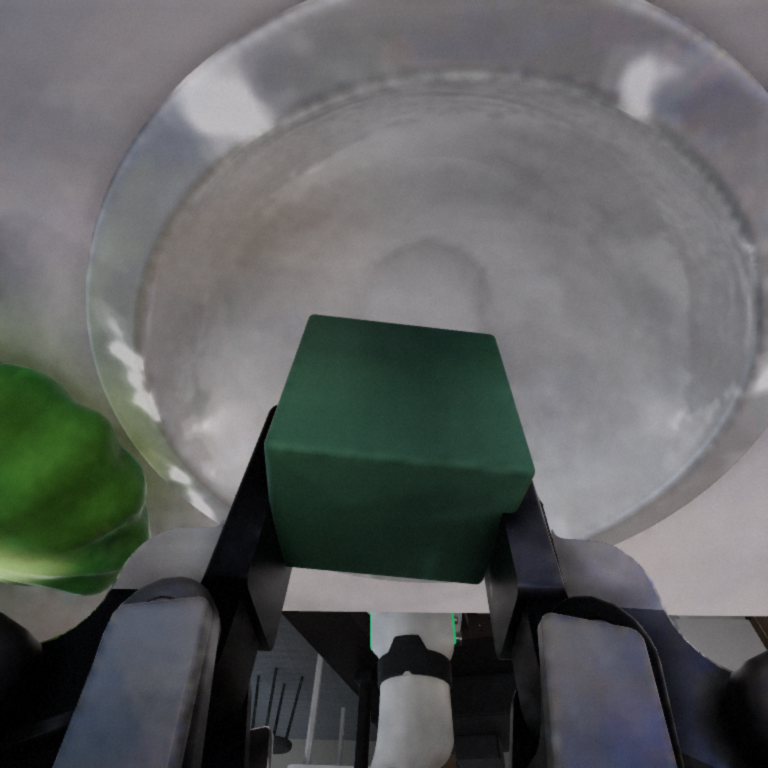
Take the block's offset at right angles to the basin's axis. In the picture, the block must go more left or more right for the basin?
More right
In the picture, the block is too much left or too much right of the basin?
Too much left
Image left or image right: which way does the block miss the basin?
Image left
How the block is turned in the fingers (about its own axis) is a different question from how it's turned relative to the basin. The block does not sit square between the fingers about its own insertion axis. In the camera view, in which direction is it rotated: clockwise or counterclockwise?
Clockwise
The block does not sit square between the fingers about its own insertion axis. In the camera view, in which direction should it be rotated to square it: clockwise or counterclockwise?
Counterclockwise
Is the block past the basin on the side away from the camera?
No
